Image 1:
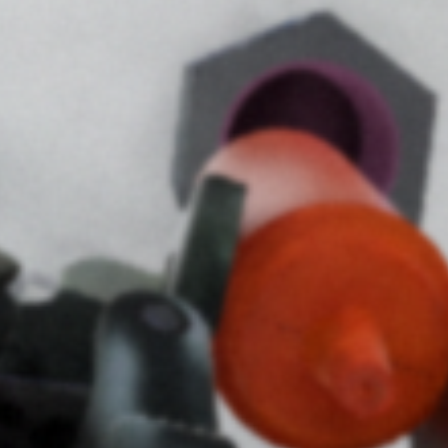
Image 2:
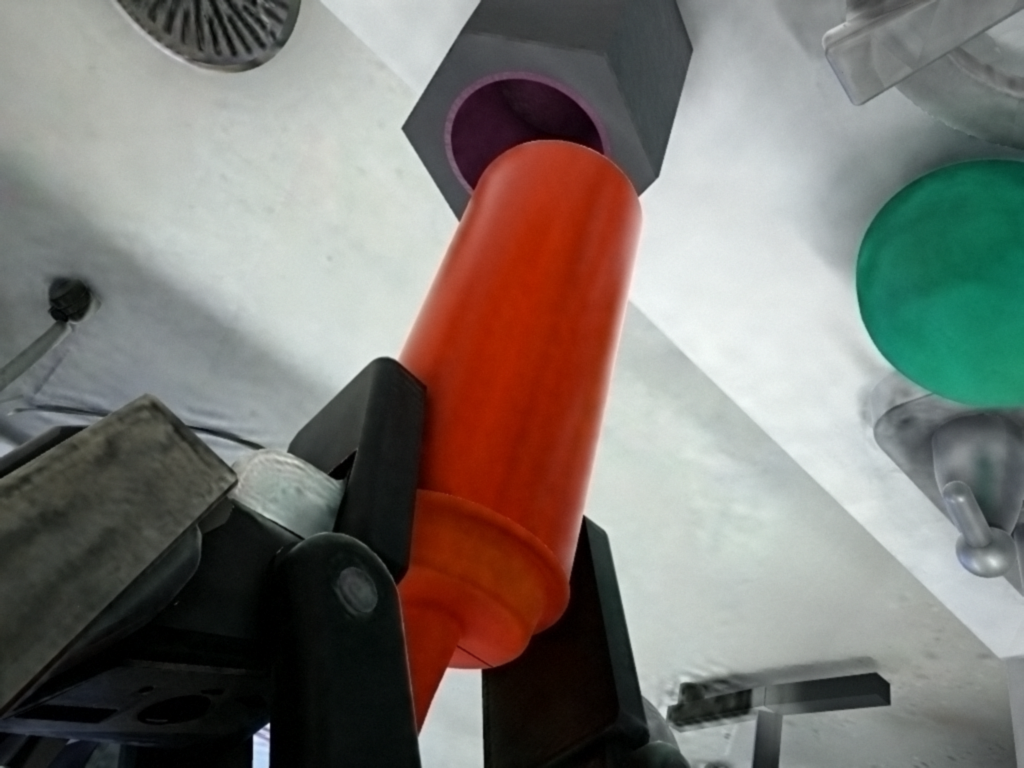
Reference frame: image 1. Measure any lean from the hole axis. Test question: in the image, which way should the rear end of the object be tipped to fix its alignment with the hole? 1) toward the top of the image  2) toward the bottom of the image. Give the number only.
1
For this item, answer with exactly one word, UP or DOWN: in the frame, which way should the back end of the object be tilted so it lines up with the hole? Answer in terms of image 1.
UP
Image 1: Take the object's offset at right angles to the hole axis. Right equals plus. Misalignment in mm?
-10.3 mm
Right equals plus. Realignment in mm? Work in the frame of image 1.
10.3 mm
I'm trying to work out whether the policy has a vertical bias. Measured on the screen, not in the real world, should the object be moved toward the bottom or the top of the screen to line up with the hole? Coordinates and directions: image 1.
Top
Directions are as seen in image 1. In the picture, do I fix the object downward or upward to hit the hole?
Fix it upward in the picture.
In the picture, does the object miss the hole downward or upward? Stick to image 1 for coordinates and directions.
It misses downward in the picture.
